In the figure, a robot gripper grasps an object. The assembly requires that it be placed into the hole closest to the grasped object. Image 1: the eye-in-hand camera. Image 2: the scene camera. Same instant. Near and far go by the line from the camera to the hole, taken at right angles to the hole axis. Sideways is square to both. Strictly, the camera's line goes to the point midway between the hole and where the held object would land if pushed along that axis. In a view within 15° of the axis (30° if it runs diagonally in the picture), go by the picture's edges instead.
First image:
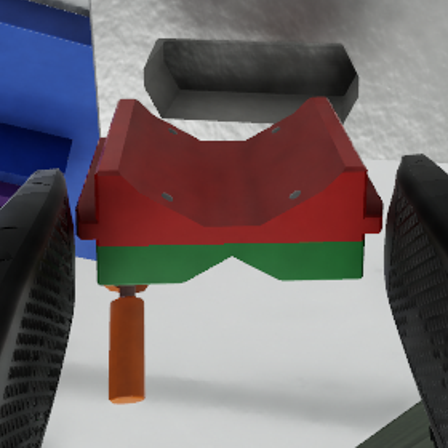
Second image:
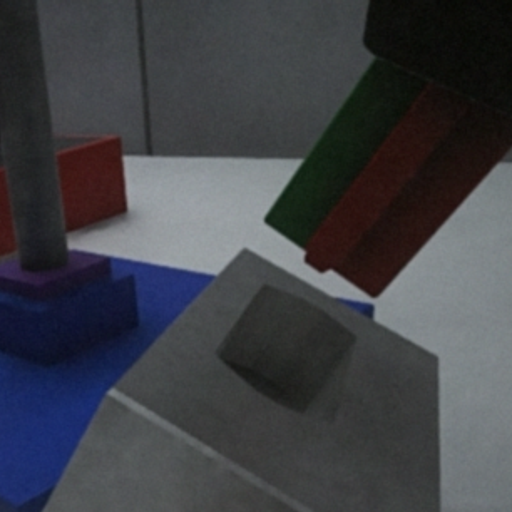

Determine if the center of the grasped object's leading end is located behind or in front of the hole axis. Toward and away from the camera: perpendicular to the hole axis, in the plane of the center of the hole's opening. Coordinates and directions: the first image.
behind

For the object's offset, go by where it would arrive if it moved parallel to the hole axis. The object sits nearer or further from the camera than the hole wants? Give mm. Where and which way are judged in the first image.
Further, 4 mm.
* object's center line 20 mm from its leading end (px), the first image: (227, 184)
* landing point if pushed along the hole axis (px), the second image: (276, 330)

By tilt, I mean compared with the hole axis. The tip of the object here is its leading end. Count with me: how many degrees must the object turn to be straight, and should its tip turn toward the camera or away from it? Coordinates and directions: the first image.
9 degrees, toward the camera.

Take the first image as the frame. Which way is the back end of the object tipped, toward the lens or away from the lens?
Toward the lens
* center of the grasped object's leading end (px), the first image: (223, 142)

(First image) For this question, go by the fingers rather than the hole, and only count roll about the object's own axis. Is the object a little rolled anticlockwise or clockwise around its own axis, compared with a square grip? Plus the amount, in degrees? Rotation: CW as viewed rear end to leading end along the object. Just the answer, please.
1 degree clockwise
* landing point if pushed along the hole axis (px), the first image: (242, 97)
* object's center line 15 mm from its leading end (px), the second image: (417, 128)
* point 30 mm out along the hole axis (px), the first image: (224, 141)

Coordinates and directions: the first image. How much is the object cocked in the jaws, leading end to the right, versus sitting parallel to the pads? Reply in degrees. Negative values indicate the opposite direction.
0
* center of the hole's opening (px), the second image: (294, 344)
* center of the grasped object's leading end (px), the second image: (353, 210)
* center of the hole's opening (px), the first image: (248, 82)

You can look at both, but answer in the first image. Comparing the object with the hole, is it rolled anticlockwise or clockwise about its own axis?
clockwise

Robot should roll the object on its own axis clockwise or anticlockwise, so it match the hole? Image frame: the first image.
anticlockwise
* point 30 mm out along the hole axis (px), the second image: (401, 183)
